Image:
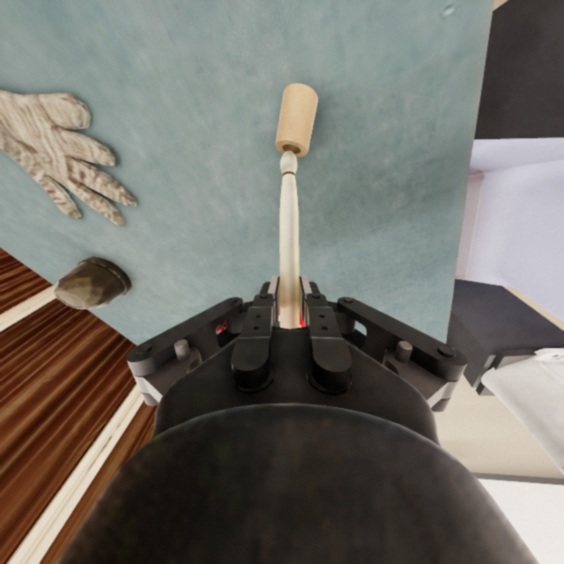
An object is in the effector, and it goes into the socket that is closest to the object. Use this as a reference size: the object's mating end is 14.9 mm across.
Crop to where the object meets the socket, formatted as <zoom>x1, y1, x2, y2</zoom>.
<zoom>230, 110, 330, 210</zoom>
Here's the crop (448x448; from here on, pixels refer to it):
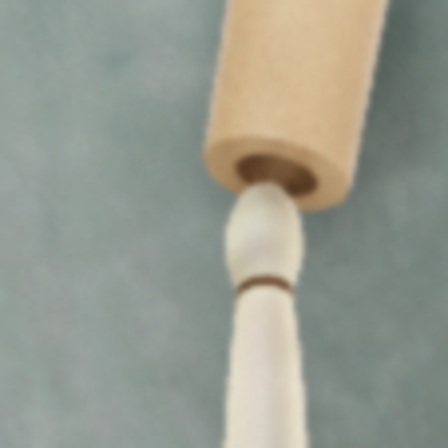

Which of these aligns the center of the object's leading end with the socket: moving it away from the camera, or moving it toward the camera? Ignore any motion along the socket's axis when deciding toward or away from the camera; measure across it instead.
toward

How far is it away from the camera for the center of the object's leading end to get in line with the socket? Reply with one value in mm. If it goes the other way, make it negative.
-3.1

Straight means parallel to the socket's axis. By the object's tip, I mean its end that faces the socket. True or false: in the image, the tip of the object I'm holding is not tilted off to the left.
False

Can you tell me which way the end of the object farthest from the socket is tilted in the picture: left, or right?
Right

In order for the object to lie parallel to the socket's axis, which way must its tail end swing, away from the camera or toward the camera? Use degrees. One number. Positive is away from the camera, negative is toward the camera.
+19

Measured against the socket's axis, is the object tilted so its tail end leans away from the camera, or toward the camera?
toward

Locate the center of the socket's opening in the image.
(276, 176)

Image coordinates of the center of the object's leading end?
(264, 190)

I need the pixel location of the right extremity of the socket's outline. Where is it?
(318, 186)

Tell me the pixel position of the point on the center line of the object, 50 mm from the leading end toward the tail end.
(266, 434)

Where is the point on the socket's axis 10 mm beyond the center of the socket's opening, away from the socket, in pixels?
(266, 233)

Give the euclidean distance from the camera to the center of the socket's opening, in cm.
19.6 cm

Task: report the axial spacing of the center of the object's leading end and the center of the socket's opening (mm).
1.6 mm

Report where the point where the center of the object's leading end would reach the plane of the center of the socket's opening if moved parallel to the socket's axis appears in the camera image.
(265, 181)

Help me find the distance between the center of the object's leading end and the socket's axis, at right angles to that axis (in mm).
3.6 mm
